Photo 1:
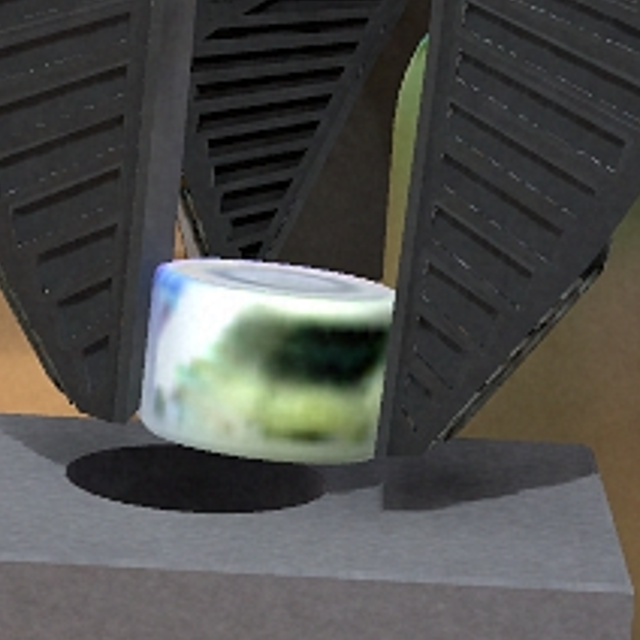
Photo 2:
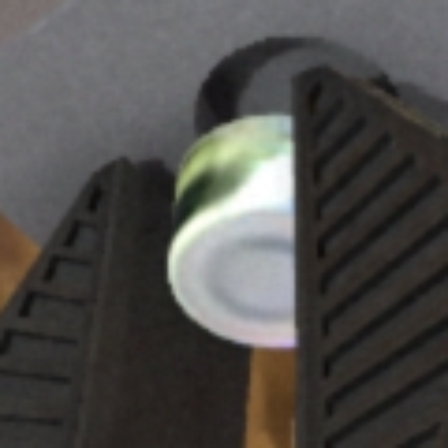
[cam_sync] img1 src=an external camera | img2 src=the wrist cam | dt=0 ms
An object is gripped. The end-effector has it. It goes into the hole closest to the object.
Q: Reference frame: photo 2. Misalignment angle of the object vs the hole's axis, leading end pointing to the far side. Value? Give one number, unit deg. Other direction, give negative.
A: -6
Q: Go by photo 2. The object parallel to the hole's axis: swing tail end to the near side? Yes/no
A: yes
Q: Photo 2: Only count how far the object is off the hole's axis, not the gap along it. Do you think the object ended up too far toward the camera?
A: No
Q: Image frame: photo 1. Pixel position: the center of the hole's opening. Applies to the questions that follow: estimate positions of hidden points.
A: [197, 478]
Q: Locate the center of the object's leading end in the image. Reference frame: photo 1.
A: [261, 440]
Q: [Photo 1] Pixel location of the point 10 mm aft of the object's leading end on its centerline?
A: [274, 332]
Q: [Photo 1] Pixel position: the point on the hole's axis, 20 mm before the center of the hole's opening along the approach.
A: [209, 262]
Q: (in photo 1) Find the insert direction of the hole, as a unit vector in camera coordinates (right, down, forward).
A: [-0.06, 0.97, 0.22]
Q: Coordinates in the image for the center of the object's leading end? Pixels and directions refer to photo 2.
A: [278, 182]
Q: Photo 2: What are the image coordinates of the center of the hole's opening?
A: [298, 123]
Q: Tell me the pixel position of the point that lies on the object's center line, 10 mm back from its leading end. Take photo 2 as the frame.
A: [275, 247]
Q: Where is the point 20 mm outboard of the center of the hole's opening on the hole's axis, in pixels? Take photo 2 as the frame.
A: [292, 239]
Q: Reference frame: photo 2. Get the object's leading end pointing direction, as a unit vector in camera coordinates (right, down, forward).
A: [0.07, -0.59, 0.80]
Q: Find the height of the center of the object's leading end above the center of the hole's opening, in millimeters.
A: 2.9 mm
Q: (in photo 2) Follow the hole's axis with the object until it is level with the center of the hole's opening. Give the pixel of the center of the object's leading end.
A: [279, 166]
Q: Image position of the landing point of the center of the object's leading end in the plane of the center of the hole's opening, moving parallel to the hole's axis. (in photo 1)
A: [259, 471]
